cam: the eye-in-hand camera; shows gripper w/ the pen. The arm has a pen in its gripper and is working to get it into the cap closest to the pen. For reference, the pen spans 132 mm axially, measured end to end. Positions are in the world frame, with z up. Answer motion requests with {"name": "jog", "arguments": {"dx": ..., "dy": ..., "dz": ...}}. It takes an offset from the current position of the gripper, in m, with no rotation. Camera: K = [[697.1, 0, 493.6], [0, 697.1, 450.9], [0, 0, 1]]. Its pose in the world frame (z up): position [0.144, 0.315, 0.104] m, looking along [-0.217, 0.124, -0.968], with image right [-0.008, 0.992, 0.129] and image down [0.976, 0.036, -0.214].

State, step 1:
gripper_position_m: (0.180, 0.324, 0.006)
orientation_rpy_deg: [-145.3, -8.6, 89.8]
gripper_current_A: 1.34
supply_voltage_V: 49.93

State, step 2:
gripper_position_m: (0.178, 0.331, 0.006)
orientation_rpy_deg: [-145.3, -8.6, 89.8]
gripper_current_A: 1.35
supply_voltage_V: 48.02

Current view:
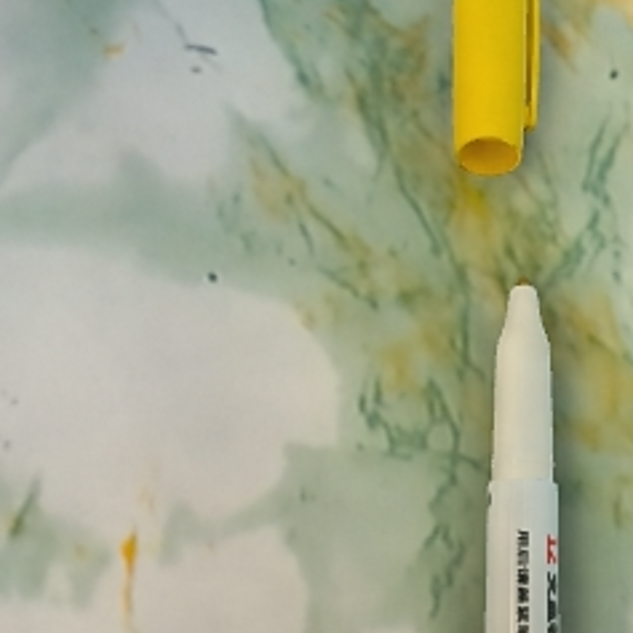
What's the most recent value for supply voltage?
48.02 V
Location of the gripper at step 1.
(0.180, 0.324, 0.006)
